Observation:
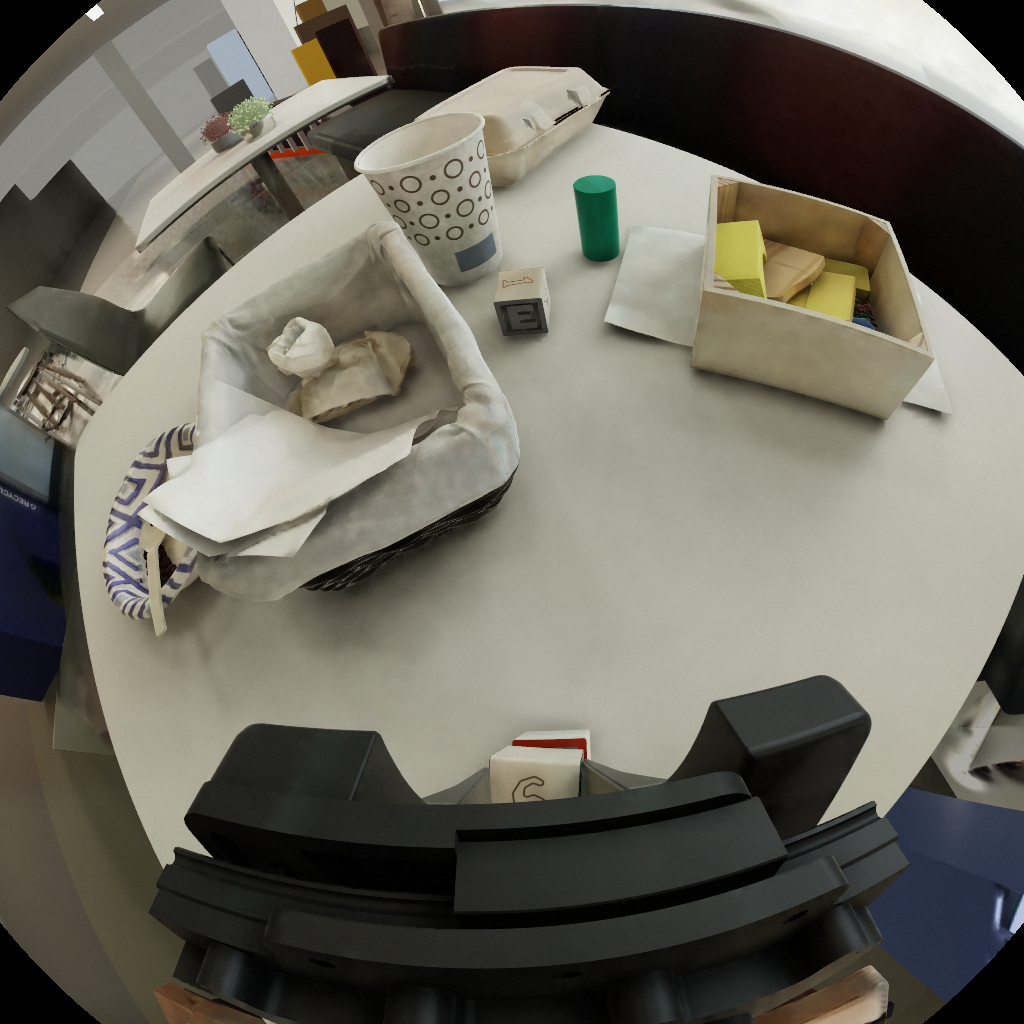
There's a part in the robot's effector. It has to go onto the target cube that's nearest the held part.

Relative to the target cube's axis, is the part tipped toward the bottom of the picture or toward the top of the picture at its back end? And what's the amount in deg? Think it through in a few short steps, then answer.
Leading end at [544, 782]
20 mm back along its center line: [536, 794]
If it were straight, that would be at [536, 795]
The difference has a component of 0.2 px toward the top of the picture
At about 2.61 px/mm, that's 0.2 / 2.61 = 0.1 mm
Its back end leans asin(0.1 / 20) = 0° that way
Answer: 0 deg

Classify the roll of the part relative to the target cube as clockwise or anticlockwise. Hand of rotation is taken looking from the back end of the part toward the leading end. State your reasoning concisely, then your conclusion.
Across its leading end, its midline runs from [506, 780] to [582, 784]
Matched to the target cube, that would run from [506, 782] to [582, 782]
So it's rolled about 4° clockwise
Answer: Clockwise

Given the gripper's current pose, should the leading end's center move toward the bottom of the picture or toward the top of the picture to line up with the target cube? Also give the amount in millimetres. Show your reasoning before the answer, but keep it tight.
Leading end at [544, 782], target cube at [549, 774]
Gap along the axis ≈ 1.7 mm
Pushed straight on, it lands at [544, 782]
Its miss has a component of 7.5 px toward the bottom of the picture
Scale that way ≈ 2.35 px/mm
Offset = 7.5 / 2.35 = 3.2 mm
Answer: 3.2 mm up

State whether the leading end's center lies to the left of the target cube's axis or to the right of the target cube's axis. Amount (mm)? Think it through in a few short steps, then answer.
Leading end at [544, 782], target cube at [549, 774]
Gap along the axis ≈ 1.7 mm
Pushed straight on, it lands at [544, 782]
Its miss has a component of 5.0 px to the left
Scale that way ≈ 2.52 px/mm
Offset = 5.0 / 2.52 = 2.0 mm
Answer: 2.0 mm left

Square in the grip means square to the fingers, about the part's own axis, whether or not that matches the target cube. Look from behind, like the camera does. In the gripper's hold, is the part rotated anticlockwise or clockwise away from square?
It's rotated clockwise by 7 degrees.

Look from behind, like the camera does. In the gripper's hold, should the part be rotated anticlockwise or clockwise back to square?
It should be rotated anticlockwise by 7 degrees.

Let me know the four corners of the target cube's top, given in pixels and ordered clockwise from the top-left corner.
[511, 739], [586, 737], [588, 808], [513, 808]

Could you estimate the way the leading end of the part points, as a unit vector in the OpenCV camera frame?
[0.19, 0.36, 0.91]

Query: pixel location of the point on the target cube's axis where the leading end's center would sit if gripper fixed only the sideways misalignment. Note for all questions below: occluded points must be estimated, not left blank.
[549, 775]
